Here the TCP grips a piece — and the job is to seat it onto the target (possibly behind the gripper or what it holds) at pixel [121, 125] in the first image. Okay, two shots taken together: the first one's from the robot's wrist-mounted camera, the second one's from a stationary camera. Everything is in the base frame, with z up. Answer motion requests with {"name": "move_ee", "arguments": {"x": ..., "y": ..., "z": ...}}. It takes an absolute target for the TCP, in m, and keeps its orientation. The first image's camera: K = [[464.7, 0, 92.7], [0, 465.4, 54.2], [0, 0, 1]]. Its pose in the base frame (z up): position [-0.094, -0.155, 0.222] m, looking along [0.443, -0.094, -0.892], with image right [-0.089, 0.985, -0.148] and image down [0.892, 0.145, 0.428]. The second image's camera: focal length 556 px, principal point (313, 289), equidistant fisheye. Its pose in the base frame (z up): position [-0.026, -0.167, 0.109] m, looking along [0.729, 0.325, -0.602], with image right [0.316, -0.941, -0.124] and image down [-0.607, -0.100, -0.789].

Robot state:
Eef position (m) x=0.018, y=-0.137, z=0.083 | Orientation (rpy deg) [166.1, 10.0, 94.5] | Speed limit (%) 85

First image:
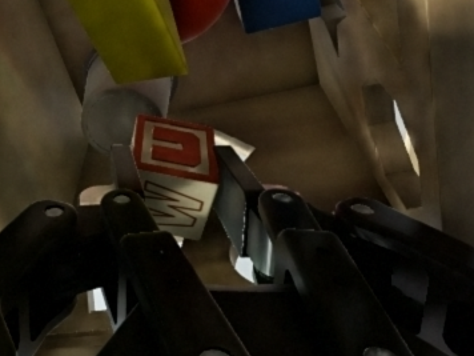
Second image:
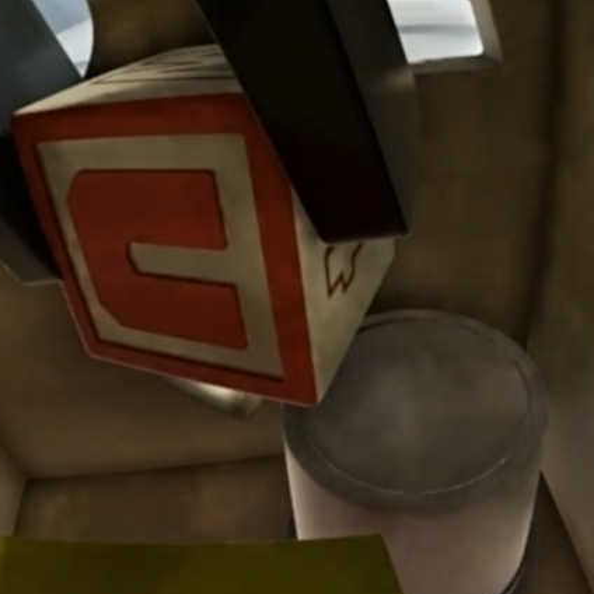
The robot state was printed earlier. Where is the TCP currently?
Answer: x=0.018, y=-0.137, z=0.083
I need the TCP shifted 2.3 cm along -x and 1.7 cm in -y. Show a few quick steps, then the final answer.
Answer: Now at x=0.018, y=-0.137, z=0.083
Move by x=-0.023, y=-0.017, z=0.000
x: 0.018 - 0.023 = -0.005
y: -0.137 - 0.017 = -0.154
z: 0.083 + 0.000 = 0.083
Answer: {"name": "move_ee", "arguments": {"x": -0.005, "y": -0.154, "z": 0.083}}
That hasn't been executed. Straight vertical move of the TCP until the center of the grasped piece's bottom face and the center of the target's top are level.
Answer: {"name": "move_ee", "arguments": {"x": 0.018, "y": -0.137, "z": 0.067}}
